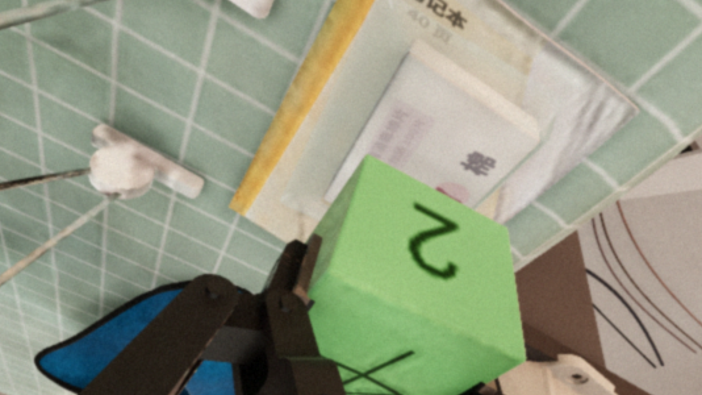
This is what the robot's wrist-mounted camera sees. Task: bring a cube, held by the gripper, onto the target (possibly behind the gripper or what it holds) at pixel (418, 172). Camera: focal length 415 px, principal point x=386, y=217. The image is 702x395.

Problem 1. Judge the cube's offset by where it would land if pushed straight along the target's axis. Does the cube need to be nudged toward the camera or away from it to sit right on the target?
Toward it
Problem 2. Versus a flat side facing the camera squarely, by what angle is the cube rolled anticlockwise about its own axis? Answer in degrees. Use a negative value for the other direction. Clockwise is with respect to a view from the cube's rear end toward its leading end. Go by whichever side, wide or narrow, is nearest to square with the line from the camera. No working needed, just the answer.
-25
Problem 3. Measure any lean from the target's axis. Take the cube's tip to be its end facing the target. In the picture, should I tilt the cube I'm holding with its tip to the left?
No
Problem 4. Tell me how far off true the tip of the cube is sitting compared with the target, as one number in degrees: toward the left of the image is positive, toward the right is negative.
2°
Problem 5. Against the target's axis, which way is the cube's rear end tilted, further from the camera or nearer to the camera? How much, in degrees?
Nearer, 5°
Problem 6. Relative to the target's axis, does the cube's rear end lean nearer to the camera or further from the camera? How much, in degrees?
Nearer, 5°
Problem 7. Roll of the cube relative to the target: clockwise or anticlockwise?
Clockwise
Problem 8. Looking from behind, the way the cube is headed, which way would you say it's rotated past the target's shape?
Clockwise.
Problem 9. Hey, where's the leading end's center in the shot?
x=394, y=242
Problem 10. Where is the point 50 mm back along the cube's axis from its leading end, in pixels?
x=378, y=335
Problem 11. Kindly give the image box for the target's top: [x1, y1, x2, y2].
[313, 39, 556, 259]
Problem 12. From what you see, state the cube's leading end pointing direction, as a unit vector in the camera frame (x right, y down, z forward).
[0.13, -0.63, 0.77]
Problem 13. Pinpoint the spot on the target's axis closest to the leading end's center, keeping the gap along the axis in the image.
x=405, y=236
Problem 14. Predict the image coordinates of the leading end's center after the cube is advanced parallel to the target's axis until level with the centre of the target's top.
x=409, y=179
